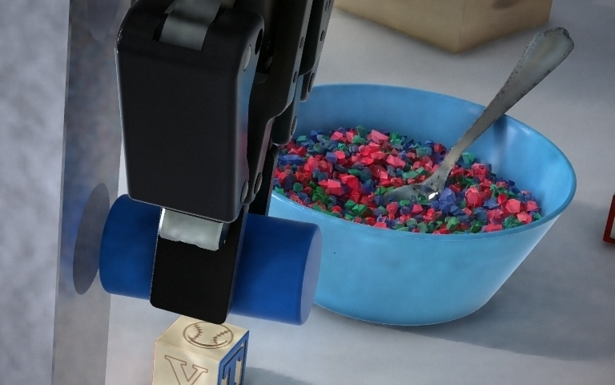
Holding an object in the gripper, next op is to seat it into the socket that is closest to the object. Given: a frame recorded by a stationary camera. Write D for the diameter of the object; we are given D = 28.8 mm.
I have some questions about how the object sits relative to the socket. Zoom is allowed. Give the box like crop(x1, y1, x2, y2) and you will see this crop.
crop(20, 35, 370, 385)
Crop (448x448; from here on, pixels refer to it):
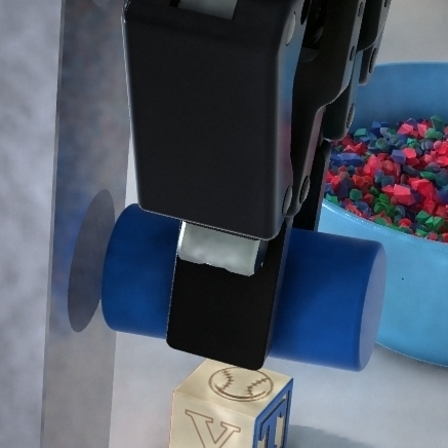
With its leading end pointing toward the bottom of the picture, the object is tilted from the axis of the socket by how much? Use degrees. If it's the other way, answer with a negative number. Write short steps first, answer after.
Leading end at x=121, y=266
50 mm back along its center line: x=339, y=302
If it were straight, that would be at x=340, y=308
The difference has a component of 5.8 px toward the top of the picture
At about 4.59 px/mm, that's 5.8 / 4.59 = 1.3 mm
Its tail end leans asin(1.3 / 50) = 1° that way, so its leading end points toward the bottom of the picture
Answer: 1
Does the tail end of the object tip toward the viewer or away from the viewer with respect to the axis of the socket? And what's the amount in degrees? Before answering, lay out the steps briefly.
If it were straight, the object would be seen about 76° from end-on
It's seen about 73° from end-on
Its tail end leans 76 - 73 = 3° toward the viewer, so its leading end points away from the viewer
Answer: 3° toward
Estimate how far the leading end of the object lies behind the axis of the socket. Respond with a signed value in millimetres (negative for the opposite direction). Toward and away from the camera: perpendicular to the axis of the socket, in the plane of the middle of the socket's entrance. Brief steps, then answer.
Leading end at x=121, y=266, socket at x=92, y=260
Gap along the axis ≈ 6.7 mm
Pushed straight in, it lands at x=92, y=260
Its miss has a component of 0.6 px away from the viewer
Scale that way ≈ 1.17 px/mm
Offset = 0.6 / 1.17 = 0.5 mm
Answer: 0.5
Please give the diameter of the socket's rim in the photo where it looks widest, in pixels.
146
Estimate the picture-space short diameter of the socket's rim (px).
38
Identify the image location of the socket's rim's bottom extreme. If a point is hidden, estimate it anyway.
x=77, y=332
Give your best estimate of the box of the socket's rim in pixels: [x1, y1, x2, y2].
[67, 189, 114, 332]
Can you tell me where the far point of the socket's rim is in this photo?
x=109, y=264
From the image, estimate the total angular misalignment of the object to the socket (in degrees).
4
